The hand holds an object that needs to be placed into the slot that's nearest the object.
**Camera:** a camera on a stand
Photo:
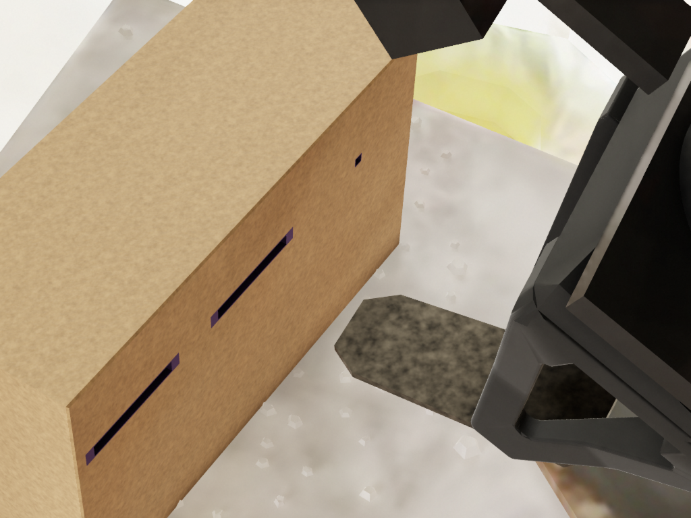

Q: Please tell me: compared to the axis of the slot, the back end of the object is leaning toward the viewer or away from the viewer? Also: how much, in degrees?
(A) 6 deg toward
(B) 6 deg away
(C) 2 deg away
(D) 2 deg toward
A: D

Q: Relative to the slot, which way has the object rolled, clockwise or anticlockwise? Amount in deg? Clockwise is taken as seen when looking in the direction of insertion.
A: 4 deg anticlockwise

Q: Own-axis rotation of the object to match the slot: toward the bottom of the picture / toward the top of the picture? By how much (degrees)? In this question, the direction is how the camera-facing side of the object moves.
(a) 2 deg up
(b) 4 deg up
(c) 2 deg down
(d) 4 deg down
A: b

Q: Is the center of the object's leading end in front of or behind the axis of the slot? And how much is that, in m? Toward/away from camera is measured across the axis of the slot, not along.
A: 0.0013 m in front

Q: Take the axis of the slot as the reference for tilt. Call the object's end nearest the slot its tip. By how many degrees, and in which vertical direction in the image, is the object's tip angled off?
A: 7° down

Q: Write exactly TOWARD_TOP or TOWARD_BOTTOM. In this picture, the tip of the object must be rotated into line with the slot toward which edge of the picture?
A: TOWARD_TOP

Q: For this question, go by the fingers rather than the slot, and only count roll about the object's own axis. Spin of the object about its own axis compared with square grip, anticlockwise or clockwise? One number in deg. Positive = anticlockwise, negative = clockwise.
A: 3
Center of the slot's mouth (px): [252, 276]
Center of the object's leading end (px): [349, 324]
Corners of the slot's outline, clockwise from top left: [286, 234], [286, 244], [218, 319], [217, 310]
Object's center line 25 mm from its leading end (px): [437, 358]
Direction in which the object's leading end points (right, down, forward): [-0.88, -0.32, 0.35]
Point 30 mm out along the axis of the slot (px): [349, 328]
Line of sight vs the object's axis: 70 deg
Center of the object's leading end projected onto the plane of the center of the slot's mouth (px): [252, 272]
